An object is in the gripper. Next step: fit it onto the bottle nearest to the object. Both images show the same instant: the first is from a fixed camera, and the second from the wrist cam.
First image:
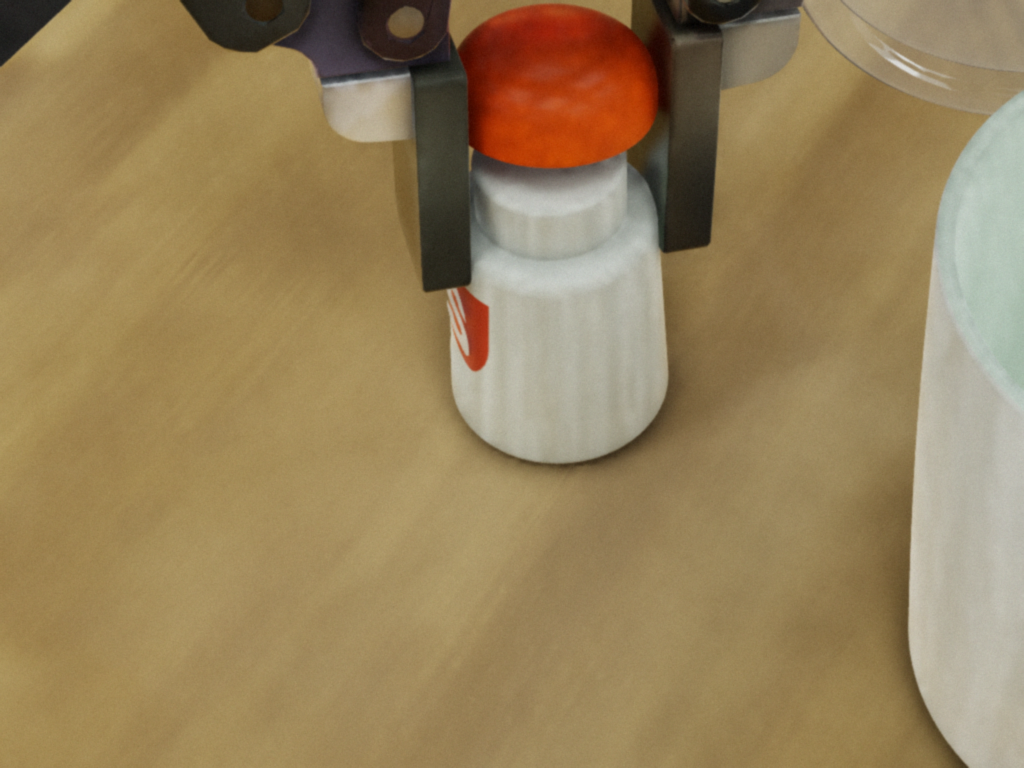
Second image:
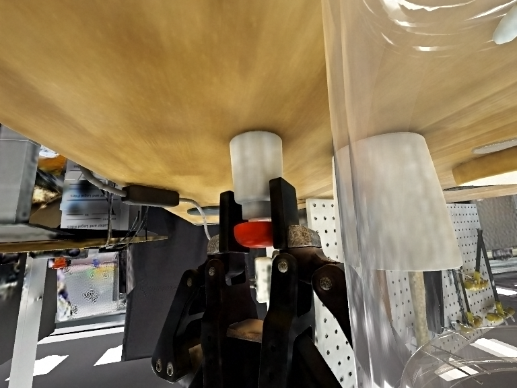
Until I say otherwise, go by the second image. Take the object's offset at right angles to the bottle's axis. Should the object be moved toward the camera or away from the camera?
away from the camera
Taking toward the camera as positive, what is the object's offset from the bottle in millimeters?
4.8 mm
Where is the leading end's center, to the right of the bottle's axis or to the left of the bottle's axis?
Left
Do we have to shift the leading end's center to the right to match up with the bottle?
Yes
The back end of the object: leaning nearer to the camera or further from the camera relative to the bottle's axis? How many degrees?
Nearer, 9.6°
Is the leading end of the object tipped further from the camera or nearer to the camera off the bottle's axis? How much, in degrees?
Further, 9.6°
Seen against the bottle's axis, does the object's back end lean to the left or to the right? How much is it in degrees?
Left, 1.0°
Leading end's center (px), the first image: (551, 108)
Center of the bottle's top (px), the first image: (548, 156)
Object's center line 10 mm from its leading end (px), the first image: (551, 47)
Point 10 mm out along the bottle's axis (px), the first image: (545, 104)
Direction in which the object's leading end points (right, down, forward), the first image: [0.01, 0.74, 0.67]
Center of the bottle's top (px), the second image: (260, 218)
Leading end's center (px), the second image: (259, 226)
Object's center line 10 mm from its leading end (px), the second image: (259, 243)
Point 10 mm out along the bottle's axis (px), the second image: (261, 235)
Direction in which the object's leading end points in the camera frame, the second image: [-0.04, -0.94, 0.34]
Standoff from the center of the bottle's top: 4.6 mm
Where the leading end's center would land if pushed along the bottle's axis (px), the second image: (258, 218)
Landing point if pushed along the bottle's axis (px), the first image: (552, 131)
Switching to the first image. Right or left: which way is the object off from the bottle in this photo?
It's off to the right.
